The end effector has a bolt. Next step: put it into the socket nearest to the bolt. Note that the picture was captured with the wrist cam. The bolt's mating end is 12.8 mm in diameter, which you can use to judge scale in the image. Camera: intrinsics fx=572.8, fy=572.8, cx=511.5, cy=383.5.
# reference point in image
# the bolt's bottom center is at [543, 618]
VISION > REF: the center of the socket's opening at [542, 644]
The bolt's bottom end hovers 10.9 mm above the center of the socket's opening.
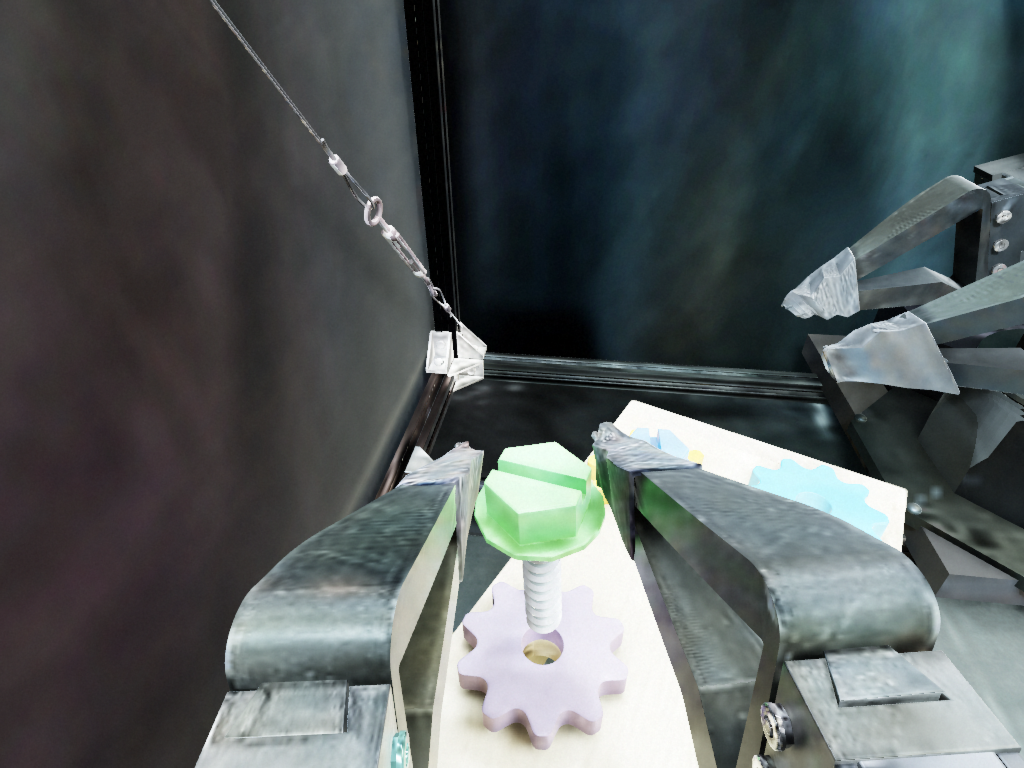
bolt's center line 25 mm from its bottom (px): [541, 566]
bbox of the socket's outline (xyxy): [521, 624, 563, 664]
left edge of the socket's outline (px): [521, 642]
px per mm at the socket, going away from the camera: 3.0
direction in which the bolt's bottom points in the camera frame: [0.05, 0.83, 0.56]
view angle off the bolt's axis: 34°
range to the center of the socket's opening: 19.9 cm
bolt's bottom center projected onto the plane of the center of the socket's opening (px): [543, 638]
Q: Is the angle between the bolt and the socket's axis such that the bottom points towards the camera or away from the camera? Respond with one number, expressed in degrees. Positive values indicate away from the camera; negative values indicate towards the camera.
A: 0
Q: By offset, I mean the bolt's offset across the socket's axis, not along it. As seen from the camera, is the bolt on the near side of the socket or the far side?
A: far
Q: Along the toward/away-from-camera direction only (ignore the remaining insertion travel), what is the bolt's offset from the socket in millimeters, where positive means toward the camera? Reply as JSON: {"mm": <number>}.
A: {"mm": -2}
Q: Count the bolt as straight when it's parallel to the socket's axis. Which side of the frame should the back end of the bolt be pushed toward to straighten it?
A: Right
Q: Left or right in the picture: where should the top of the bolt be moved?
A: Right
